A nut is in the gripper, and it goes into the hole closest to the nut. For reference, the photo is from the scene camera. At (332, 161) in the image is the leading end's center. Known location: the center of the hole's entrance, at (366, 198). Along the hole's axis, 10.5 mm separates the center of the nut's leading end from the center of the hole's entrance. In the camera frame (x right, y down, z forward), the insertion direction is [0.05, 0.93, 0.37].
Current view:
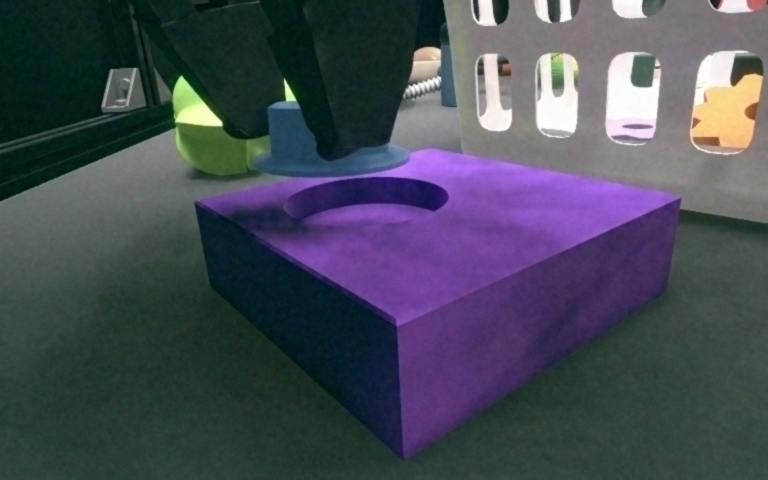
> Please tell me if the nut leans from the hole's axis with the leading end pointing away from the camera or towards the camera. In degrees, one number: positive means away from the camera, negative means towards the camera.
-1.7

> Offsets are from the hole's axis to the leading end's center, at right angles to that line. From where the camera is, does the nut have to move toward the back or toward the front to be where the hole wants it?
back

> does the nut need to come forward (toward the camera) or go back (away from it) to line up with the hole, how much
back, 5.6 mm

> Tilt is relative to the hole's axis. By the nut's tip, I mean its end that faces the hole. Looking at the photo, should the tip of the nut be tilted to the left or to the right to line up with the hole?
To the right.

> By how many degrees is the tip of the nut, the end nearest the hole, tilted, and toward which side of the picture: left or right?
1.7° to the left
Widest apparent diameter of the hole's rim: 165 px
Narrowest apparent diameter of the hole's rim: 48 px
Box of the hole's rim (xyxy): [283, 176, 448, 226]
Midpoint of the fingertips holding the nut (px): (316, 144)
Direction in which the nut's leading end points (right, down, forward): [0.03, 0.94, 0.34]
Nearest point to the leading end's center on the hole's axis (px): (363, 154)
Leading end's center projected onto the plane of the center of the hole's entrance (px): (336, 207)
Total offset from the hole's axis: 8.9 mm
